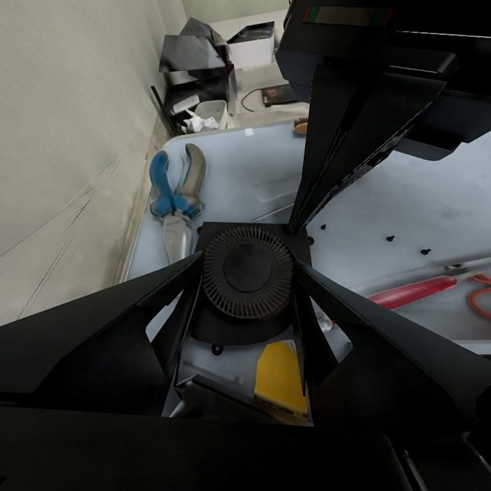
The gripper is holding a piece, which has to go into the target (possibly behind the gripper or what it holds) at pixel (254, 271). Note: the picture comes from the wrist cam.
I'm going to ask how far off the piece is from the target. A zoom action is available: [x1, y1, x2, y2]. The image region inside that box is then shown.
[180, 180, 380, 380]
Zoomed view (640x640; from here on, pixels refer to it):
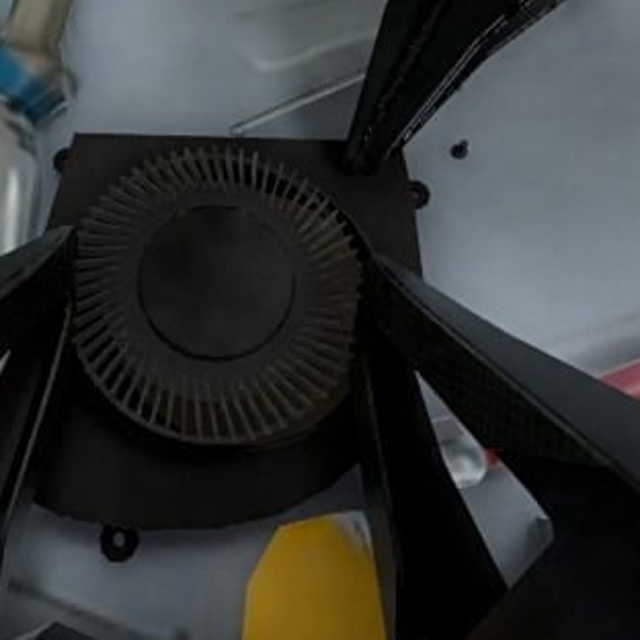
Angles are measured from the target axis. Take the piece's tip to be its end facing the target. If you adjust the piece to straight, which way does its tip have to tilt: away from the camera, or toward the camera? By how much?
Toward the camera, 4 degrees
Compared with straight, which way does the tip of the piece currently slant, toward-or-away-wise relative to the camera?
Away from the camera
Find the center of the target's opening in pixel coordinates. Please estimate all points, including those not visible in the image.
[237, 293]
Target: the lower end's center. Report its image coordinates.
[214, 284]
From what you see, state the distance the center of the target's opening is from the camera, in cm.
11.5 cm
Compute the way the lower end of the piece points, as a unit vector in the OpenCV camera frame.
[-0.05, 0.38, 0.92]
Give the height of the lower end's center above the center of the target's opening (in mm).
8.1 mm
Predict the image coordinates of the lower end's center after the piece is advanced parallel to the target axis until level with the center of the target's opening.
[218, 295]
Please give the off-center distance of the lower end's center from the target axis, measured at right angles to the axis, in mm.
4.2 mm
